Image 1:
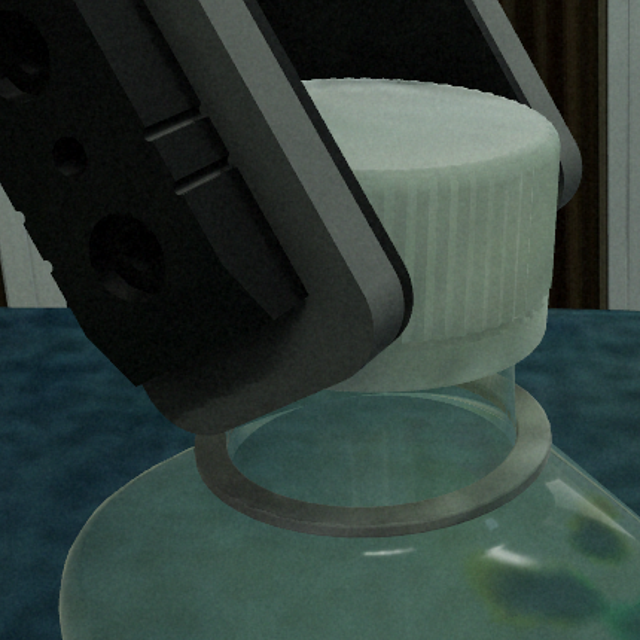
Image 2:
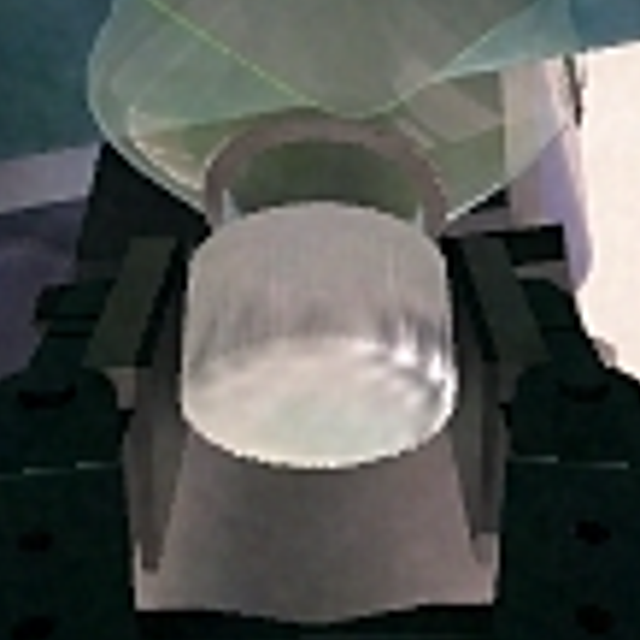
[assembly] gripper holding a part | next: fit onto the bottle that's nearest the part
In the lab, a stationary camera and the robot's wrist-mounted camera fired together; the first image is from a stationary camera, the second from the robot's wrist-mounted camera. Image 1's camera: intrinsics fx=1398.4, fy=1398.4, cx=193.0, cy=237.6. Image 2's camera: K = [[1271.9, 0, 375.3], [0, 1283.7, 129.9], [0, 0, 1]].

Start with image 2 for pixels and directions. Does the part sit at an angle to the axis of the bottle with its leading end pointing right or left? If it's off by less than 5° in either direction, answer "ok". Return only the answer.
ok
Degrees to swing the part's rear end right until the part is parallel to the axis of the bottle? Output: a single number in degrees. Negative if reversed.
-3.3
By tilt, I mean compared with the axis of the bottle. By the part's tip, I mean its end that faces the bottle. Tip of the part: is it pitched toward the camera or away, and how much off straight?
Toward, 4.1°
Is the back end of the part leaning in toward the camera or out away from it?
away
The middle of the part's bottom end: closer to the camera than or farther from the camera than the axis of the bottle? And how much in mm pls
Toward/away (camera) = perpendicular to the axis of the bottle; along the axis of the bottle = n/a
0.2 mm closer
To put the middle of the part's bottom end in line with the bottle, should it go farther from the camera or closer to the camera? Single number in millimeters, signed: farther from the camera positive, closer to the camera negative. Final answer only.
0.2
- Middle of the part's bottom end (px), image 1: [358, 312]
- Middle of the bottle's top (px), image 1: [369, 428]
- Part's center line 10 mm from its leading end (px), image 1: [361, 204]
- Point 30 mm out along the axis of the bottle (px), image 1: [347, 108]
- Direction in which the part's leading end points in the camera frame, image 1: [0.01, 0.94, 0.34]
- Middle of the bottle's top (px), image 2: [324, 209]
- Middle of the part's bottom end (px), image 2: [318, 279]
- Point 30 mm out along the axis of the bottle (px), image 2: [309, 412]
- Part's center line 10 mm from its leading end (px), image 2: [318, 351]
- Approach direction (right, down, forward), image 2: [0.03, -0.72, 0.70]
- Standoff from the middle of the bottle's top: 11.5 mm
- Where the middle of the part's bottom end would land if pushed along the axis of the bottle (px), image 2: [323, 208]
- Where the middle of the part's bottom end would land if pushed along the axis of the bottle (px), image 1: [366, 428]
